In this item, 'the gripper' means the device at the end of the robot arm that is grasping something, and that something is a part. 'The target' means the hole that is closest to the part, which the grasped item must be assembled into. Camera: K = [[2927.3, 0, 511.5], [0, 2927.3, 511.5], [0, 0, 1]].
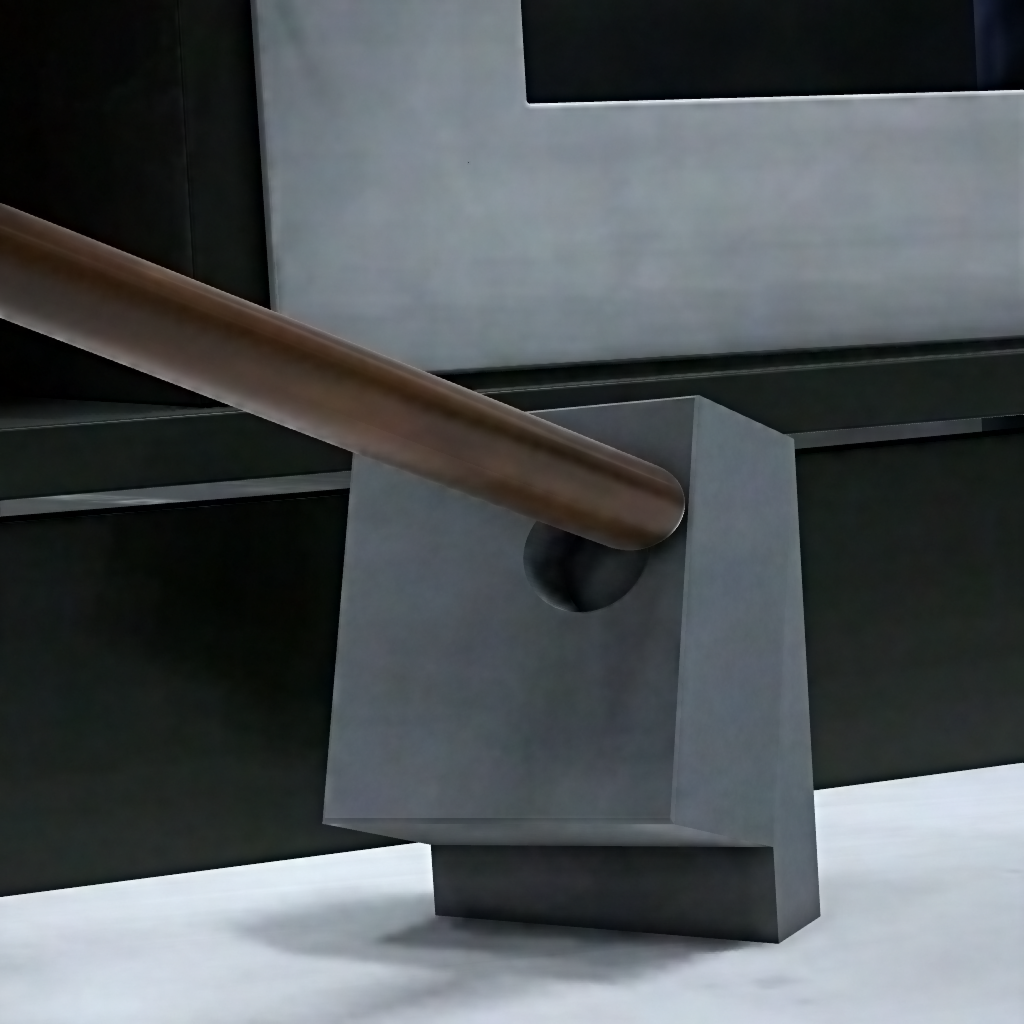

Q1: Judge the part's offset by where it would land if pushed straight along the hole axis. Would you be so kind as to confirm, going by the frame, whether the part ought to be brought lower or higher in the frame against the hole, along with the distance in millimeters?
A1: Lower, 8.5 mm
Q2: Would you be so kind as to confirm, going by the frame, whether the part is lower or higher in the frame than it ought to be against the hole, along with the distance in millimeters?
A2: Higher, 8.5 mm
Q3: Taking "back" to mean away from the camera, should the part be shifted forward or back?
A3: back
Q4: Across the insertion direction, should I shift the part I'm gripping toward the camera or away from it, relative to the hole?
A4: I should shift it away from the camera.
